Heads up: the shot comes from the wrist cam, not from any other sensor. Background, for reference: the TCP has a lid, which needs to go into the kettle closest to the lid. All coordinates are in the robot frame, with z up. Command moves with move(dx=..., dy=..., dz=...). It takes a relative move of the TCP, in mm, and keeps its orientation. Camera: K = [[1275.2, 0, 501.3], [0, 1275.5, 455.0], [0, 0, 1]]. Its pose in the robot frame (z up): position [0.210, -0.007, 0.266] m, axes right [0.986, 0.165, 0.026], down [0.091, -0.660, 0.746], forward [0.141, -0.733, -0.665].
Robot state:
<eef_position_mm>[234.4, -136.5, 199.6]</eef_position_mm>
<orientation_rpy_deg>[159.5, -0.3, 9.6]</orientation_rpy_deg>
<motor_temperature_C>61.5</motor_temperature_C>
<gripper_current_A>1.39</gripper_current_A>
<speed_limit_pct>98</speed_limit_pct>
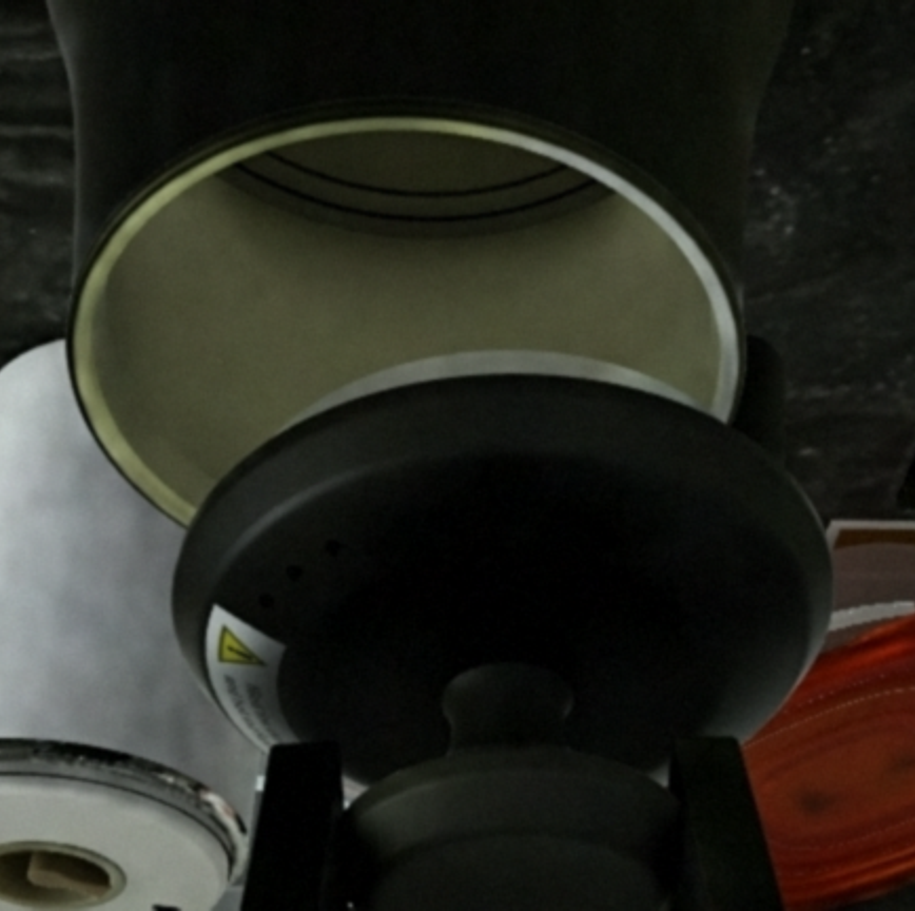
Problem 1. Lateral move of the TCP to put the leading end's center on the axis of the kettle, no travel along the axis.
move(dx=-14.0, dy=17.9, dz=0.0)
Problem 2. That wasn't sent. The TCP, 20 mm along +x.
move(dx=20.0, dy=0.0, dz=0.0)
